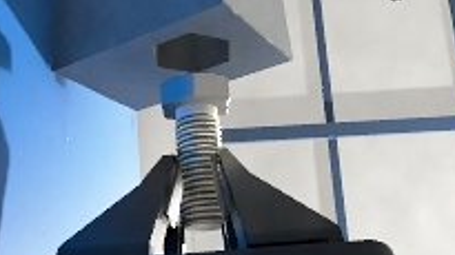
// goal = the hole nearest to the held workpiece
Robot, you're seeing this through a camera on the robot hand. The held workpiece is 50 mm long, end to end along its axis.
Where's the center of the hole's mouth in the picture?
(192, 54)
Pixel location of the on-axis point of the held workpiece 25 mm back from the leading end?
(199, 151)
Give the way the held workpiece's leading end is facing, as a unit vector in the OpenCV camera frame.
[-0.04, -0.88, 0.47]
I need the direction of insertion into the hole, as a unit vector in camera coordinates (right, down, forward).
[-0.05, -0.87, 0.49]
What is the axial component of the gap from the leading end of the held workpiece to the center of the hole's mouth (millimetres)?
11
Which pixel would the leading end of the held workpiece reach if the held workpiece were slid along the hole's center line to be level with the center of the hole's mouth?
(192, 57)
